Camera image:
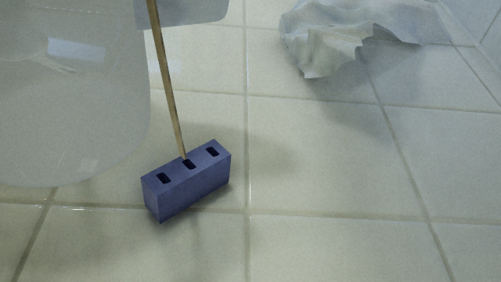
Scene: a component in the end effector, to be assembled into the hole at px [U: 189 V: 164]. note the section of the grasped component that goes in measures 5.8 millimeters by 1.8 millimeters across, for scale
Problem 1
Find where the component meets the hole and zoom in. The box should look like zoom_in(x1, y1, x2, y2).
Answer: zoom_in(140, 90, 240, 190)
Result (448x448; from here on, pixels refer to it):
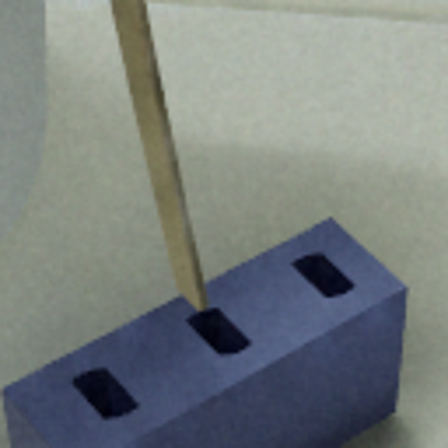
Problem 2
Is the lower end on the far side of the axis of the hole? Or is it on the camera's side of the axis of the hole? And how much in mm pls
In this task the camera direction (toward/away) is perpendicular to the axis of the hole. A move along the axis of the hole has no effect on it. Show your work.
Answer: Lower end at (192, 298), hole at (218, 331)
Gap along the axis ≈ 12.2 mm
Pushed straight in, it lands at (195, 366)
Its miss has a component of 34.2 px towards the camera
Scale that way ≈ 6.16 px/mm
Offset = 34.2 / 6.16 = 5.6 mm
So: camera's side, 5.6 mm
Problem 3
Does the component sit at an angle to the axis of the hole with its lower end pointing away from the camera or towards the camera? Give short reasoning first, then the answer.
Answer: Lower end at (192, 298)
30 mm back along its center line: (160, 115)
If it were straight, that would be at (186, 101)
The difference has a component of 12.3 px towards the camera
At about 6.34 px/mm, that's 12.3 / 6.34 = 1.9 mm
Its rear end leans asin(1.9 / 30) = 4° that way, so its lower end points away from the camera
So: away
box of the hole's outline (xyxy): [186, 308, 251, 355]
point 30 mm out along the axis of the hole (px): (215, 152)
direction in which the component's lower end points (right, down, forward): [-0.03, 0.66, 0.75]
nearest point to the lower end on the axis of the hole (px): (217, 263)
